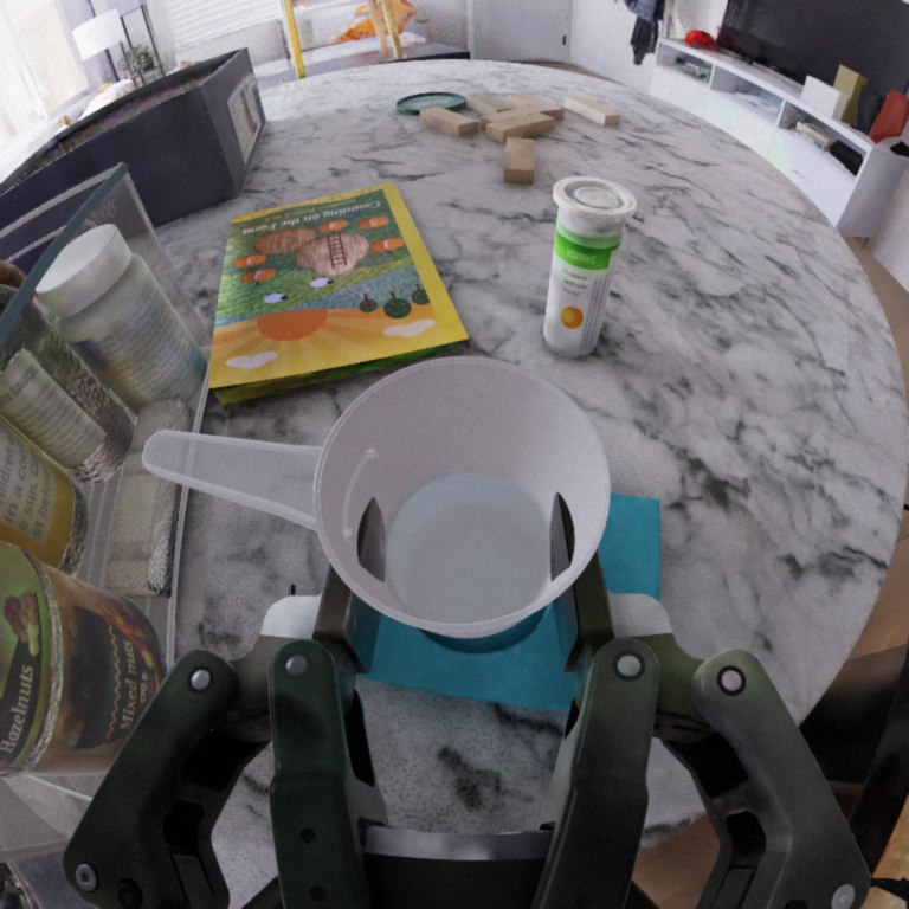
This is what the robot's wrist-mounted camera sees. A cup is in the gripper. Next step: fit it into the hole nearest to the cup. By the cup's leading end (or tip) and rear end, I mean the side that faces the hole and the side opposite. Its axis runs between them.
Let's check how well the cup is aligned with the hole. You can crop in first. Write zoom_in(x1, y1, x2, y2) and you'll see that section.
zoom_in(270, 370, 700, 800)
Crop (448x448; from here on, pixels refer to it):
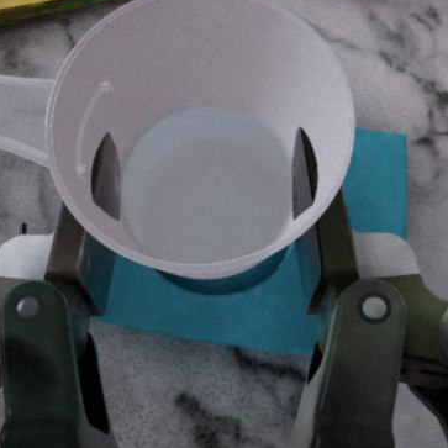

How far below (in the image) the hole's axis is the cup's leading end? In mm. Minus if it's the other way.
1.0

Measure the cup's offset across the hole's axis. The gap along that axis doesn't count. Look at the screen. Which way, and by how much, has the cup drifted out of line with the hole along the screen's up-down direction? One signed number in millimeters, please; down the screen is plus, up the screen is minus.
+1.0 mm

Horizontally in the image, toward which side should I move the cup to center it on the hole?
The right.

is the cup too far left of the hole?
yes

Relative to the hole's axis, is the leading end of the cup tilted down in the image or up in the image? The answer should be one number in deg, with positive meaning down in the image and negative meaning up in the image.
-5

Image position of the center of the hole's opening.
(217, 213)

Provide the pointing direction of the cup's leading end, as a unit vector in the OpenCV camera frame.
[0.06, 0.42, 0.90]

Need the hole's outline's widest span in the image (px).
165

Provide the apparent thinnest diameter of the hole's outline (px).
157

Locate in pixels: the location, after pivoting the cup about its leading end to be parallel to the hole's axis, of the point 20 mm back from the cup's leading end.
(205, 155)

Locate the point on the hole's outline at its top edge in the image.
(215, 137)

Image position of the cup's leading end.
(206, 186)

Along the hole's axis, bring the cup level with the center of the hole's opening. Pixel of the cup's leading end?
(208, 216)

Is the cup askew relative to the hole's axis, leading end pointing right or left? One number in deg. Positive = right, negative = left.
1

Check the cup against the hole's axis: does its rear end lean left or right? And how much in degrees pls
1° left
